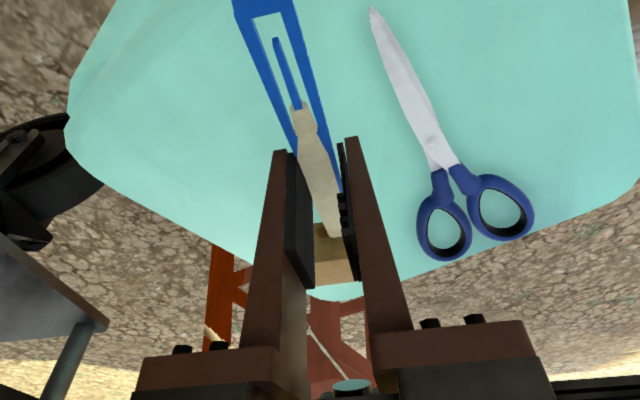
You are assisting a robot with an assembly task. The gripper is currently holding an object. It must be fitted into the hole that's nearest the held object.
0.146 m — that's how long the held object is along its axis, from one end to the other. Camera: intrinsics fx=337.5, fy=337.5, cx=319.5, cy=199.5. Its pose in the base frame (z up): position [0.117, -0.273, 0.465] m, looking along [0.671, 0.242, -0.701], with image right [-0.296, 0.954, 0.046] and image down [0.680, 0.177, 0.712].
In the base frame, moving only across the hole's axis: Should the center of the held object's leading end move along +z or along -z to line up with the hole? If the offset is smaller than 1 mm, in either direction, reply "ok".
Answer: -z
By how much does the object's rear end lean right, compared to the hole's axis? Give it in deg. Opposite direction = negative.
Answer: -5
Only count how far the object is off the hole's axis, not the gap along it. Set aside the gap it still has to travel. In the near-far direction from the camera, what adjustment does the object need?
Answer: Move it farther from the camera.
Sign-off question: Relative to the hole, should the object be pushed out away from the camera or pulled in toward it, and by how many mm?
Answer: Out away from the camera, 3.3 mm
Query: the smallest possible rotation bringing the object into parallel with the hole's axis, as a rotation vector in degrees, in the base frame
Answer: [1, -5, -5]
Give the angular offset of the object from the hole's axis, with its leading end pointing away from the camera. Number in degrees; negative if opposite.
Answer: 5
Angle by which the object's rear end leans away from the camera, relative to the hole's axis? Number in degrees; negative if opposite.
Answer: -5
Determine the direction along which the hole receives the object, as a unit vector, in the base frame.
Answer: [0.90, 0.39, -0.22]
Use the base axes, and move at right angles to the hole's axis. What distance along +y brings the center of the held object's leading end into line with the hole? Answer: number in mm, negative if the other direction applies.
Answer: -6.2
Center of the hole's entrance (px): (328, 231)
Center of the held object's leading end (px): (341, 233)
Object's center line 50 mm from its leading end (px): (325, 187)
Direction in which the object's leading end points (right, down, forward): [0.18, 0.43, 0.88]
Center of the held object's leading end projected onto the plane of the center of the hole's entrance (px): (341, 235)
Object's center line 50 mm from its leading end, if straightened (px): (336, 176)
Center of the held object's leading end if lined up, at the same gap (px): (328, 229)
